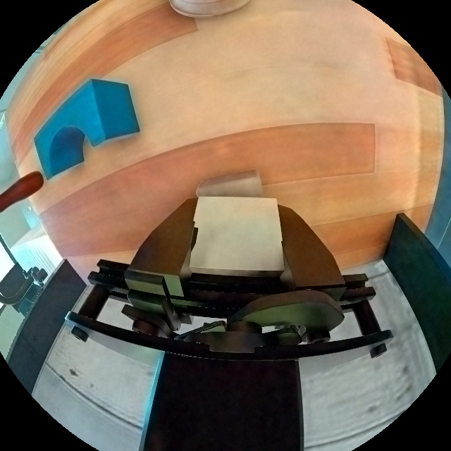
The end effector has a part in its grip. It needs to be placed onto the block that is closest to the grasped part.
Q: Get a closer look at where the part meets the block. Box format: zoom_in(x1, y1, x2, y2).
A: zoom_in(150, 130, 300, 280)
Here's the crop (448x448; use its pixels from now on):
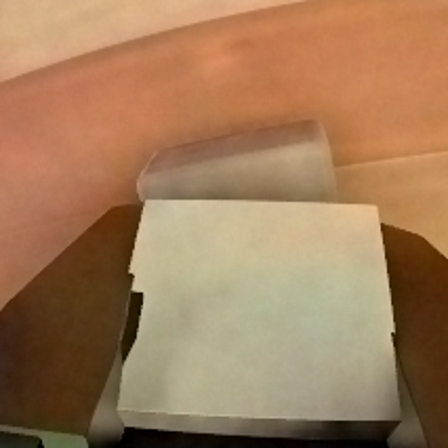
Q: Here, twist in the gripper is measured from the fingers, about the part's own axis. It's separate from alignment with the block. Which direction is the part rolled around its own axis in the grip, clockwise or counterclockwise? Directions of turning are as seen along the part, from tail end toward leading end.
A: Counterclockwise
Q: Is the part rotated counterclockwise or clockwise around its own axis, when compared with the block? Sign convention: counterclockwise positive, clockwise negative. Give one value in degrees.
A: -13
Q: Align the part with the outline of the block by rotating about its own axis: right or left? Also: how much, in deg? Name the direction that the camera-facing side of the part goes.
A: Left, 13°
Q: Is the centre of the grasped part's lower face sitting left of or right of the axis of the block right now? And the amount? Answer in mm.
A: Right, 2.0 mm
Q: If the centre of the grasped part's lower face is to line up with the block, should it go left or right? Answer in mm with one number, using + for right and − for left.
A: -2.0
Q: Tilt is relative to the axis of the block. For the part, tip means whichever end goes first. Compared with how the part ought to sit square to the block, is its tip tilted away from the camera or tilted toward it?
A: Toward it
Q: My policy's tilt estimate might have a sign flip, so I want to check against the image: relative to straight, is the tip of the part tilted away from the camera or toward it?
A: The tip is tilted toward the camera.
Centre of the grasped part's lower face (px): x=260, y=270
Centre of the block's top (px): x=248, y=244
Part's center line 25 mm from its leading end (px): x=252, y=433
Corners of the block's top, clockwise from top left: x=130, y=178, x=329, y=139, x=354, y=305, x=182, y=330
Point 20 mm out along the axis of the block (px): x=241, y=320
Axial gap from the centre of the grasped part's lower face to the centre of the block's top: 7.3 mm
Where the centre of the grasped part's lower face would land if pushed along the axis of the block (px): x=261, y=246
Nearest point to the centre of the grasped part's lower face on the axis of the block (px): x=246, y=268
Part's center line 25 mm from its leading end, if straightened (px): x=253, y=390
